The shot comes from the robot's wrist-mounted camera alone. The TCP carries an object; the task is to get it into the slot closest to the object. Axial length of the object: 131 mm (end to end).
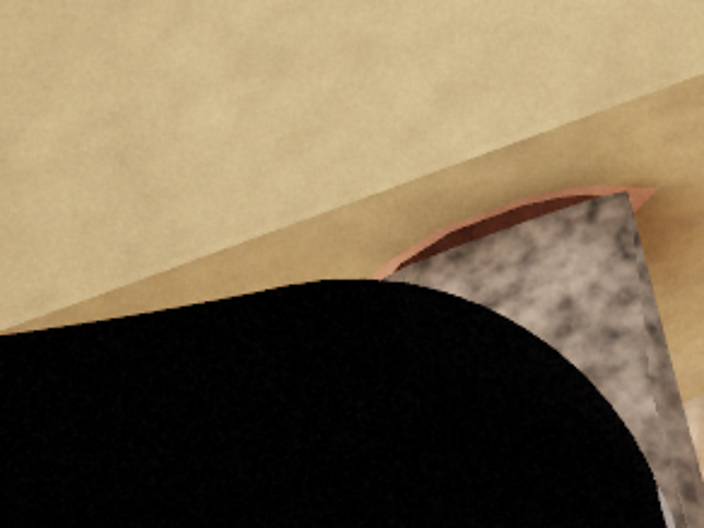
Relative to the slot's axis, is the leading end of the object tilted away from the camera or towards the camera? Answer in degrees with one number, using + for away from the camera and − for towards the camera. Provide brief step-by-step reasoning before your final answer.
If it were straight, the object would be seen about 62° from end-on
It's seen about 60° from end-on
Its rear end leans 62 - 60 = 2° towards the camera, so its leading end points away from the camera
=> +2
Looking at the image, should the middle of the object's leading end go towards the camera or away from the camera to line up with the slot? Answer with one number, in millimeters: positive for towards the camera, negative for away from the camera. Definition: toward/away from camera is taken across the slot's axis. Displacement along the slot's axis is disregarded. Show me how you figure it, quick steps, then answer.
Leading end at (504, 234), slot at (504, 245)
Gap along the axis ≈ 1.8 mm
Pushed straight in, it lands at (499, 217)
Its miss has a component of 28.2 px towards the camera
Scale that way ≈ 4.98 px/mm
Offset = 28.2 / 4.98 = 5.7 mm
=> -5.7
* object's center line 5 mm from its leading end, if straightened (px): (517, 281)
